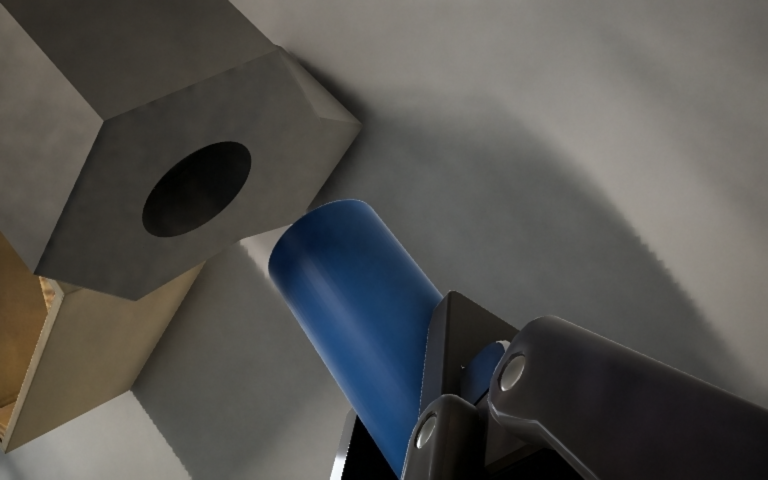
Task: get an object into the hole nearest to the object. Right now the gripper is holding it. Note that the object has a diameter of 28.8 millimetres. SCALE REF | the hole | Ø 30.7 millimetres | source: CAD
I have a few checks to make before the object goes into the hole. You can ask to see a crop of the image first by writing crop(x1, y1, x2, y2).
crop(70, 0, 520, 450)
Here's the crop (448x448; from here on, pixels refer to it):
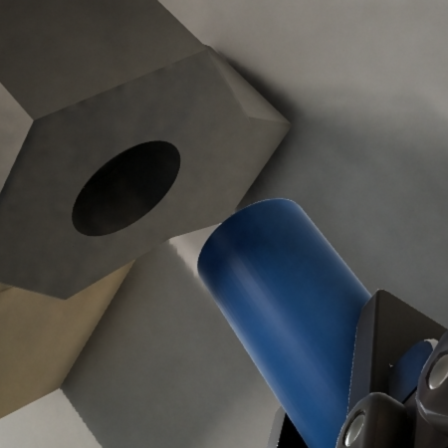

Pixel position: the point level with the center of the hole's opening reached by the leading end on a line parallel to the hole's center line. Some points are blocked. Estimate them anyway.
[173, 160]

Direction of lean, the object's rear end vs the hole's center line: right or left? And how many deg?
left, 7 deg

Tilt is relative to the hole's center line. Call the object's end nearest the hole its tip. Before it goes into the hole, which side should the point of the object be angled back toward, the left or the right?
It should be angled back toward the left.

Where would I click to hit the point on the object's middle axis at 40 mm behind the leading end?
[346, 375]

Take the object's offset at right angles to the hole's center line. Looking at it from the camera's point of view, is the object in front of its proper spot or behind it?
behind

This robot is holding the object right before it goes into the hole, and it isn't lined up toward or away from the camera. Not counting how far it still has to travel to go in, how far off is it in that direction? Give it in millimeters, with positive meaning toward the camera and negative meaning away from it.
-3.1 mm

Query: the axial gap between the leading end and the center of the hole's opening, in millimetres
29.5 mm

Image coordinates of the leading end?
[250, 241]

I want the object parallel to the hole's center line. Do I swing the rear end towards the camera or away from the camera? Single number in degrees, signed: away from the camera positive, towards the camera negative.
12

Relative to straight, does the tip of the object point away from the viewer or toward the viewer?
away

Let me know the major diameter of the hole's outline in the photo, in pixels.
129 px

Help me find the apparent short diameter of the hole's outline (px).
65 px

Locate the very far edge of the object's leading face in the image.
[267, 265]

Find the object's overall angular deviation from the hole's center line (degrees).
14 deg
